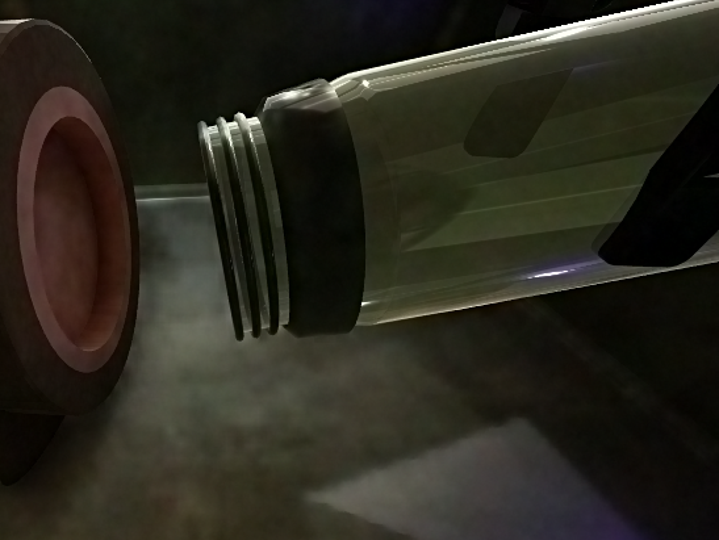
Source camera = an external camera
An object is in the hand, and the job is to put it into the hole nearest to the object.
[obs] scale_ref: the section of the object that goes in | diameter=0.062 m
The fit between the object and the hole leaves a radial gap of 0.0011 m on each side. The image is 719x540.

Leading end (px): (217, 239)
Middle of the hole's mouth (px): (91, 242)
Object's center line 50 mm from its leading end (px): (385, 206)
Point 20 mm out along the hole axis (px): (157, 242)
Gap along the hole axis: 37 mm
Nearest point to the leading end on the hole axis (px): (215, 242)
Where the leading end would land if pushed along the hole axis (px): (98, 239)

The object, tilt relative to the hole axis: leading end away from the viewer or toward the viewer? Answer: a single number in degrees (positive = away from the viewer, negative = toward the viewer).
-6.4

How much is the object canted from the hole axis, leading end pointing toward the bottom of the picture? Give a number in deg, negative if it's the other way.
11.0

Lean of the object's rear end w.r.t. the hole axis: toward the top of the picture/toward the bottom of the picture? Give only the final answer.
Up

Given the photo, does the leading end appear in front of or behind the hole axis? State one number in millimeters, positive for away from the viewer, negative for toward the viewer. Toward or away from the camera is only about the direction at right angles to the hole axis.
6

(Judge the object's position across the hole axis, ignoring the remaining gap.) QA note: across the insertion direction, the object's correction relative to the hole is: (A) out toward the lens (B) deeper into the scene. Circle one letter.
A
